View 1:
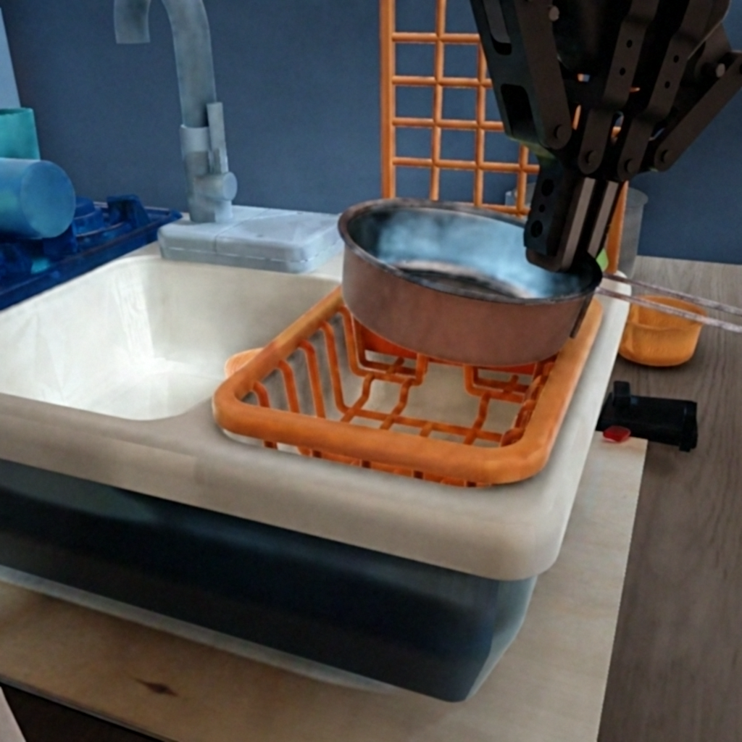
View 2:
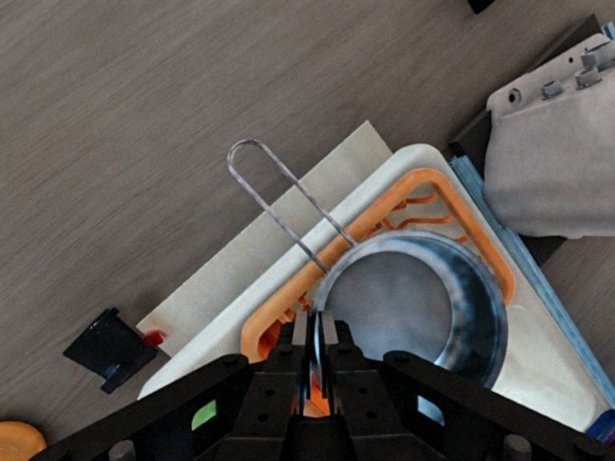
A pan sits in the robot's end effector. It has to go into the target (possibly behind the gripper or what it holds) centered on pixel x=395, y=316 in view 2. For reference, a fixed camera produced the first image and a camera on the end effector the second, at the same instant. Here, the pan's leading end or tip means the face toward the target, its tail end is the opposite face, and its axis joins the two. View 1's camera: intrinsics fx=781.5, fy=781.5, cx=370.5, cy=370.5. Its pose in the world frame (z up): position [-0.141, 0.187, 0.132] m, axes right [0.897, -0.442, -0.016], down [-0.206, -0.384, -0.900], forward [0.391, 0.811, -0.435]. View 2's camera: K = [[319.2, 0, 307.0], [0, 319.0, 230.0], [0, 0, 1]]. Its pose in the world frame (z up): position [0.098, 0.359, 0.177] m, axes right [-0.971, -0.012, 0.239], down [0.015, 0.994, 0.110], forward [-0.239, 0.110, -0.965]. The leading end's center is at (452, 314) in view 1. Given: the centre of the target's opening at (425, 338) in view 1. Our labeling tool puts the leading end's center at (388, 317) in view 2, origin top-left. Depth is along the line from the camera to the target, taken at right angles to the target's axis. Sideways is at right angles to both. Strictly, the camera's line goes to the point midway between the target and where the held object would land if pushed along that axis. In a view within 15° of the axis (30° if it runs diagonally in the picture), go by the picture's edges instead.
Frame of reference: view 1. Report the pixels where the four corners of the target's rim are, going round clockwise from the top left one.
(213, 397), (370, 269), (585, 293), (516, 453)
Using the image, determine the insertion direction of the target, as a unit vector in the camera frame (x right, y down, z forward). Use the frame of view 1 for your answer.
[0.02, 0.90, 0.44]
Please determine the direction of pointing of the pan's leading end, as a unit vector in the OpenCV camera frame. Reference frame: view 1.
[-0.16, 0.86, 0.48]
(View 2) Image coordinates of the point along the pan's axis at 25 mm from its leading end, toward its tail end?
(407, 330)
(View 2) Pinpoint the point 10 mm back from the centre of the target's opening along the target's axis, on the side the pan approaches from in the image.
(404, 323)
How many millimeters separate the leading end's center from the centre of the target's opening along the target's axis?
9.7 mm
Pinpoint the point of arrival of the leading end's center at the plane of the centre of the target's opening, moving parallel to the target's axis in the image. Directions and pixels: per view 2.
(380, 311)
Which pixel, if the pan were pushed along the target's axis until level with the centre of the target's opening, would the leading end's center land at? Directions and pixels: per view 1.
(452, 337)
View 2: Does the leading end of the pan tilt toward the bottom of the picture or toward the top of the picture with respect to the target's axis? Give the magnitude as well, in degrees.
Down, 1°
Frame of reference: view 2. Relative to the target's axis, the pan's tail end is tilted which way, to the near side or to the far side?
Near side
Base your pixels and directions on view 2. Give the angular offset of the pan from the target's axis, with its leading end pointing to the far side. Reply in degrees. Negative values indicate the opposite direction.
11
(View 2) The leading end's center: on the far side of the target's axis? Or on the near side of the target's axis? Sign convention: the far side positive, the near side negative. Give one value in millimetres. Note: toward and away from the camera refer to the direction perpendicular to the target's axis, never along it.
-10.4
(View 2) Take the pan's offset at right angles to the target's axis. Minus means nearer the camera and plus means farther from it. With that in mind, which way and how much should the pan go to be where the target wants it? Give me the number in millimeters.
+10.4 mm
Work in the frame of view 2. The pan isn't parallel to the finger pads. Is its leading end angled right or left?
Left
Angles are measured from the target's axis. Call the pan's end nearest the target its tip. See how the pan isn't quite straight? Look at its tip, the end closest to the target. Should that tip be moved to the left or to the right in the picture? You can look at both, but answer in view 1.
Right
